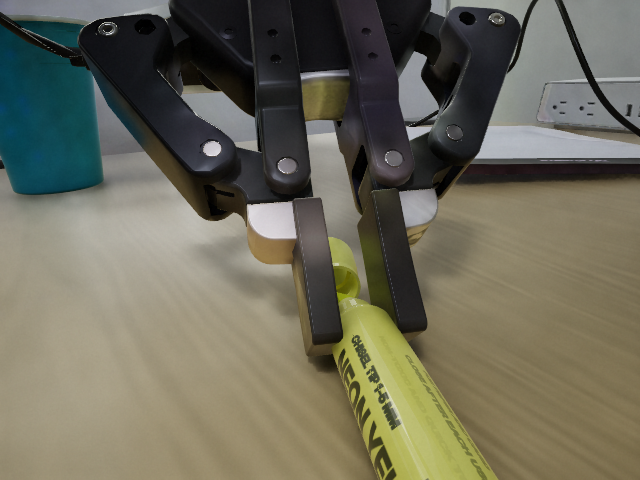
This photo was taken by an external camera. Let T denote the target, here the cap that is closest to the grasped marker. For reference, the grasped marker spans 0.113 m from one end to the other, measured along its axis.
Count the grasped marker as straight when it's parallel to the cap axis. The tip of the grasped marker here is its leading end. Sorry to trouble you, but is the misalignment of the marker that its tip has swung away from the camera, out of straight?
No

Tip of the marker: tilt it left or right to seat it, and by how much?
Right by 3°

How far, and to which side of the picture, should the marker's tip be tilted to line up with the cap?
3° to the right

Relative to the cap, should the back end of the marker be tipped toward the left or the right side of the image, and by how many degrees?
Toward the left side, 3 degrees
